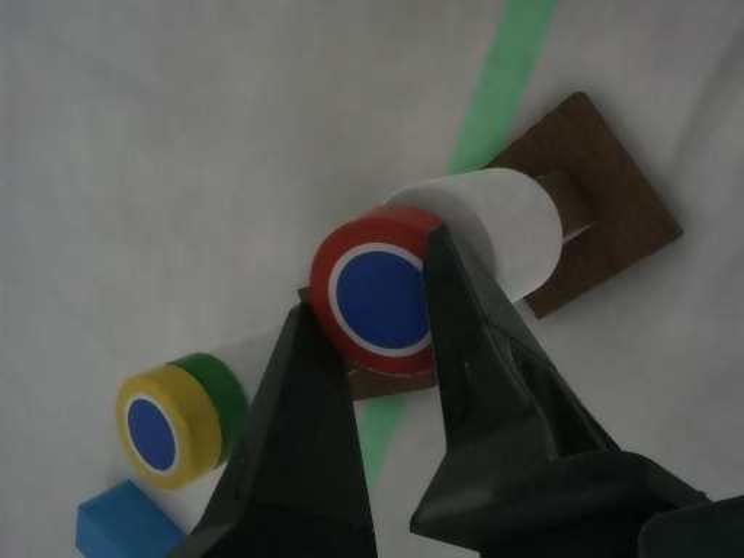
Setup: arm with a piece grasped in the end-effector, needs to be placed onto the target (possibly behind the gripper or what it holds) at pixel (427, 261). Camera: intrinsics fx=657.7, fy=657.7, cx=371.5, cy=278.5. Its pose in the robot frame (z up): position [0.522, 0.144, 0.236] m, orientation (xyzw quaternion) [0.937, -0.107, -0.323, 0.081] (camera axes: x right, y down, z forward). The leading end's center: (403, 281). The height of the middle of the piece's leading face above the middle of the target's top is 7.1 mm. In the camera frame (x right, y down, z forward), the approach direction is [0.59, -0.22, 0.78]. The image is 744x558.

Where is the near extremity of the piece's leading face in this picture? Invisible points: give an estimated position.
(472, 251)

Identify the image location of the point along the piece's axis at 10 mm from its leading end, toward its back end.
(388, 296)

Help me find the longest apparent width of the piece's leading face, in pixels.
161

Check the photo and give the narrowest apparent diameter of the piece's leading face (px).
139

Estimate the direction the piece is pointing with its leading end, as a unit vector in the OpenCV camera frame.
[0.38, -0.37, 0.85]

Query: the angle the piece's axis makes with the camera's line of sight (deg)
30

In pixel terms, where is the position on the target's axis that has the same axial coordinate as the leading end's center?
(412, 267)

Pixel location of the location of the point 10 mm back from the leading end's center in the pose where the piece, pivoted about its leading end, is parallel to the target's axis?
(380, 290)

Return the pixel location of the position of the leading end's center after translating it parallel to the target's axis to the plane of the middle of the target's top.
(418, 274)

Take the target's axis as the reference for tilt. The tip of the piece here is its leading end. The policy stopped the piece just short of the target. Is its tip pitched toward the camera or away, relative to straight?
Its tip is pitched away from the camera.

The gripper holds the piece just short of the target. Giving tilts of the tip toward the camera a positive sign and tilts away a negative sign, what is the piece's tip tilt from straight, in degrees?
-9°

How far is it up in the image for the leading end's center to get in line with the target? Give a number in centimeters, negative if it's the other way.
0.23

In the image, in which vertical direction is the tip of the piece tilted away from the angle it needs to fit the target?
Up

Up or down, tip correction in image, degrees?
Down 12°

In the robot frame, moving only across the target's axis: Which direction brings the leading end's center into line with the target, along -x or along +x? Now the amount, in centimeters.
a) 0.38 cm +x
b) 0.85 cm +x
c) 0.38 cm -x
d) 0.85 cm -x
a

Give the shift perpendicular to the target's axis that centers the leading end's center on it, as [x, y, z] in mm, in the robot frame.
[3.8, 3.0, 0.0]

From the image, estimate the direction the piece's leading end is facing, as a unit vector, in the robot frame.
[-0.18, 0.19, -0.97]

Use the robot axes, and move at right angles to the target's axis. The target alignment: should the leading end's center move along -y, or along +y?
+y

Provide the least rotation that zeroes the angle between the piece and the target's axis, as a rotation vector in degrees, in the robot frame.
[-11, -10, 0]

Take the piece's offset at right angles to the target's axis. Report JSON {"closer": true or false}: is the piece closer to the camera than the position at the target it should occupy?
{"closer": false}
